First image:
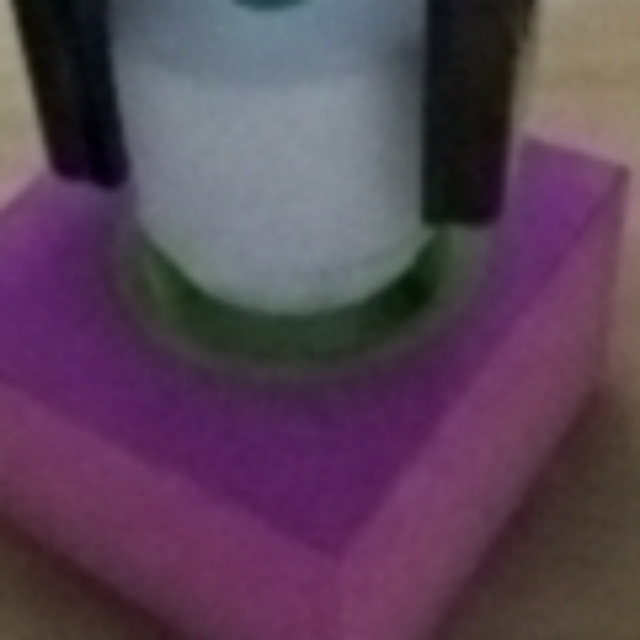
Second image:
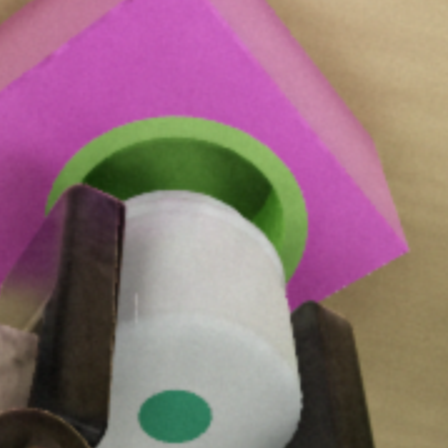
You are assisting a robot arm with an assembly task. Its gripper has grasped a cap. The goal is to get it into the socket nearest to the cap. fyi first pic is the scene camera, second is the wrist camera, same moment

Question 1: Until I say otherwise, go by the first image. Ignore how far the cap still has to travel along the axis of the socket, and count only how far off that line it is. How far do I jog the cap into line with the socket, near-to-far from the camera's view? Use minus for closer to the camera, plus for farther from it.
+2 mm
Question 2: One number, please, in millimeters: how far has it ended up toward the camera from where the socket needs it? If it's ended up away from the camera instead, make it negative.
+2 mm
